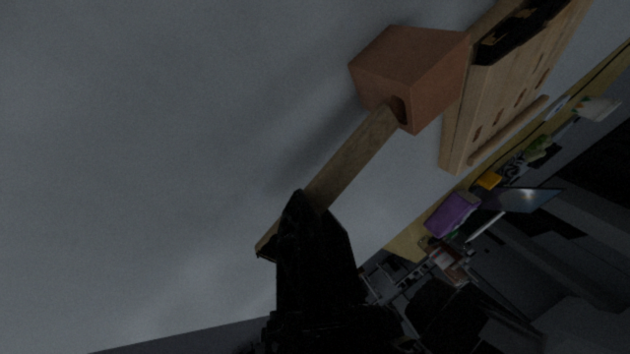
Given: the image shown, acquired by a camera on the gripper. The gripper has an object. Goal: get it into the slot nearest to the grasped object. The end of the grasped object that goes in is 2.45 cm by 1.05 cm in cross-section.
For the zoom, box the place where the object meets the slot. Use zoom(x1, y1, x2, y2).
zoom(280, 50, 440, 210)
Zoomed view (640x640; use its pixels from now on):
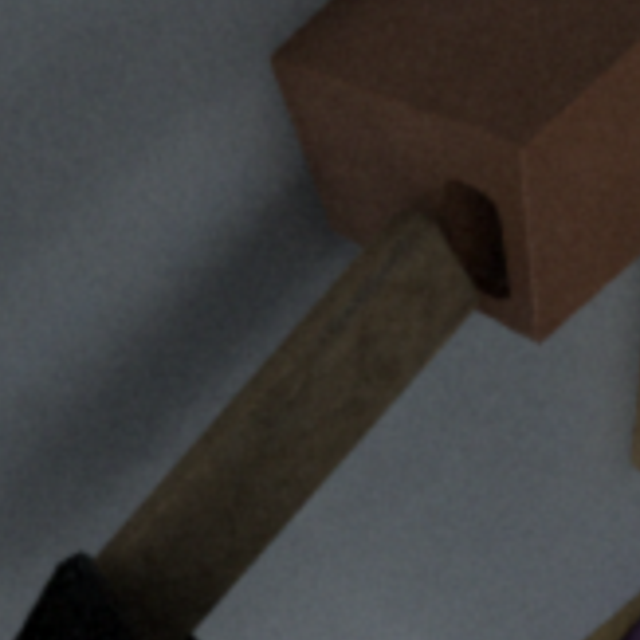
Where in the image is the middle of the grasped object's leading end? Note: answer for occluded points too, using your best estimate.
(440, 256)
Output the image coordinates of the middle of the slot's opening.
(477, 243)
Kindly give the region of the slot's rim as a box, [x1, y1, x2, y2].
[443, 180, 509, 300]
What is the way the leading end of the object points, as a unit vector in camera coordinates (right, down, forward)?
[0.66, -0.75, -0.02]
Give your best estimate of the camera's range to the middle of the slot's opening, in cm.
14.6 cm
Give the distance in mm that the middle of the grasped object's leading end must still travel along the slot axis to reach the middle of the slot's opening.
1 mm
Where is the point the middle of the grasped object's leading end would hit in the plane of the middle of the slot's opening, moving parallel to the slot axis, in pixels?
(445, 252)
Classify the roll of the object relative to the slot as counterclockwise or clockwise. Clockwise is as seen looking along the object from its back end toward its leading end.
Counterclockwise
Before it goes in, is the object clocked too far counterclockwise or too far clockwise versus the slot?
counterclockwise
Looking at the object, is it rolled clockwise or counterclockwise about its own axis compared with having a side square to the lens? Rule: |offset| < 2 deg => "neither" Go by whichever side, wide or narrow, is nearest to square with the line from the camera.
Clockwise
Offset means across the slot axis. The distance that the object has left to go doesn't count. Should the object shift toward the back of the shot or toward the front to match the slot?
Toward the front
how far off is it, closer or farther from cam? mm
farther, 11 mm
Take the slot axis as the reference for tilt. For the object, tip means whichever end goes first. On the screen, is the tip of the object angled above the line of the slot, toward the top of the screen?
Yes
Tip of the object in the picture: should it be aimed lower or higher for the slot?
lower
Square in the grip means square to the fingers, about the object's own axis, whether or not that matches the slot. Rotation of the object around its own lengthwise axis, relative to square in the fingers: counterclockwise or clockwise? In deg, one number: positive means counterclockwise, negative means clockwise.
12
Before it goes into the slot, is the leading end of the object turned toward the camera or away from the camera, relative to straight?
away
